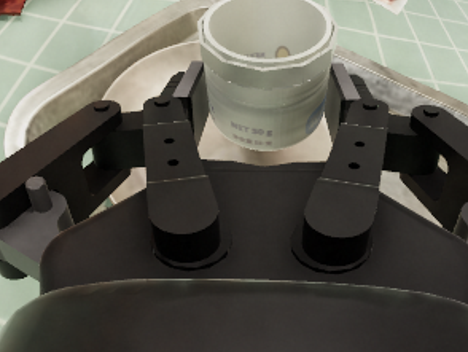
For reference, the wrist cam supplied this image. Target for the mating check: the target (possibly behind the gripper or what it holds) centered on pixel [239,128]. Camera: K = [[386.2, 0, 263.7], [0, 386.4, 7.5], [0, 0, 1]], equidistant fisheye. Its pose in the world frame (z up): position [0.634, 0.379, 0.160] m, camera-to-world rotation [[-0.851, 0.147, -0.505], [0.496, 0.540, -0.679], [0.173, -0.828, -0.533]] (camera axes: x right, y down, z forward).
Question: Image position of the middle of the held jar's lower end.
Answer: [266, 111]

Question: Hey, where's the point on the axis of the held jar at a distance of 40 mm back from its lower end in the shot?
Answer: [267, 35]

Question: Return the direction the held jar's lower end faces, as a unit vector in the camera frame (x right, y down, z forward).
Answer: [0.00, 0.86, 0.52]

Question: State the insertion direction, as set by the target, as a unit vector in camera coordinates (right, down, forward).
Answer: [-0.17, 0.83, 0.53]

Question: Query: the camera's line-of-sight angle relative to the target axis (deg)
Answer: 40°

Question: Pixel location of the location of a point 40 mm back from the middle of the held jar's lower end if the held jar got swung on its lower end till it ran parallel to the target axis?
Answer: [286, 38]

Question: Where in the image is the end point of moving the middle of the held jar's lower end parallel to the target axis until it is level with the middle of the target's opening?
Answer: [258, 142]

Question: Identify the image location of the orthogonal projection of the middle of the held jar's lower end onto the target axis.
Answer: [245, 97]

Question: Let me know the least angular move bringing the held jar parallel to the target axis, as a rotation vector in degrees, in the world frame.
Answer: [-6, -8, 0]

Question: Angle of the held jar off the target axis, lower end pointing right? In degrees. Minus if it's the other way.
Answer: 10

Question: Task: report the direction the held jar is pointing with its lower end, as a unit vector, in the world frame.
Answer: [-0.13, 0.11, -0.99]

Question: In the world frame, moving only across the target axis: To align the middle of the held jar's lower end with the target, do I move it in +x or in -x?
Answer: +x

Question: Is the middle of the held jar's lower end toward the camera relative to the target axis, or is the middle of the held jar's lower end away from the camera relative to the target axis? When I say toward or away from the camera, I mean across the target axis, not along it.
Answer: toward

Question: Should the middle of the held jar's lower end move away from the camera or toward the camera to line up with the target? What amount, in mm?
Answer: away, 5.5 mm

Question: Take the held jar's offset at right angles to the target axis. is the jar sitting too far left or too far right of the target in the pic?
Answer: too far right

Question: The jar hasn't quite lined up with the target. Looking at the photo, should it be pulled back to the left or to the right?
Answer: It should be pulled back to the left.
